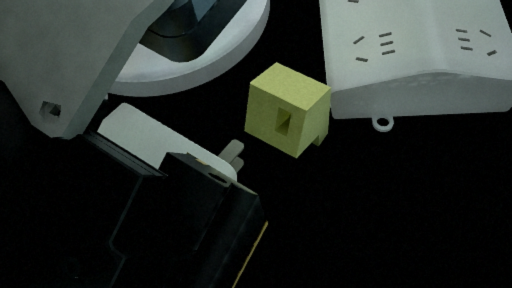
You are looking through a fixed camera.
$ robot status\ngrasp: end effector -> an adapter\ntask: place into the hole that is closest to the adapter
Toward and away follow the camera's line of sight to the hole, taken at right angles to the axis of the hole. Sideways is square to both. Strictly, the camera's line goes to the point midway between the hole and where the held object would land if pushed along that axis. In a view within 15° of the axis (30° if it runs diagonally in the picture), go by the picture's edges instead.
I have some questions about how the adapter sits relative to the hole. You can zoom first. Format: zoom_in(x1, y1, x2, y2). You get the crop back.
zoom_in(200, 70, 340, 210)
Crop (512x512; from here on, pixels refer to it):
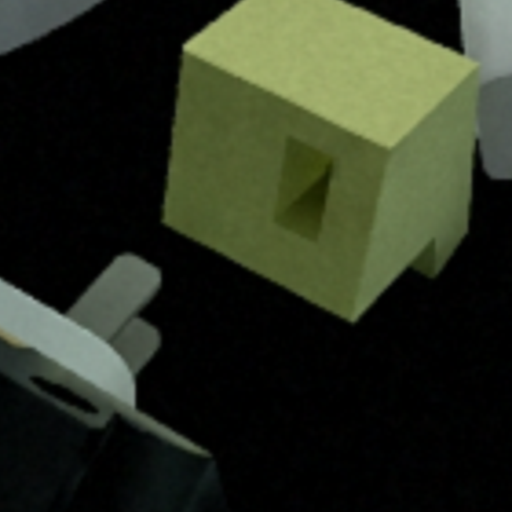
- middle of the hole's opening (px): (302, 190)
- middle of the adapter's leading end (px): (145, 295)
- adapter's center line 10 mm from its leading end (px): (97, 350)
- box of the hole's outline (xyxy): [272, 134, 334, 244]
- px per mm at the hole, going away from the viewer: 5.3
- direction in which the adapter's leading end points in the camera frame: [0.56, -0.65, 0.51]
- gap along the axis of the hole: 30.4 mm
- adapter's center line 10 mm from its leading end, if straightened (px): (97, 339)
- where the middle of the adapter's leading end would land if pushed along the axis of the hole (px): (274, 178)
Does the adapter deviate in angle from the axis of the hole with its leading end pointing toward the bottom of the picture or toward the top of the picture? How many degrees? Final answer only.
up, 6°
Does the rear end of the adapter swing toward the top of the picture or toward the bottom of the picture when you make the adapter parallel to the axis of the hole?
up
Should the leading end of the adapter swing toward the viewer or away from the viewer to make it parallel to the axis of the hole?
away
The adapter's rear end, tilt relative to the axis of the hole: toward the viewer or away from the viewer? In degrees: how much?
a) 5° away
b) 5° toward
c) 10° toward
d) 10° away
d
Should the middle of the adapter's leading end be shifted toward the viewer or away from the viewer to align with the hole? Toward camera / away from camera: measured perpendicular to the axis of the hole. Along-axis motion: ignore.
toward
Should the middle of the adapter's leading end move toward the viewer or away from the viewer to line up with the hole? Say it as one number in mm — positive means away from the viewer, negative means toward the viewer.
-2.4
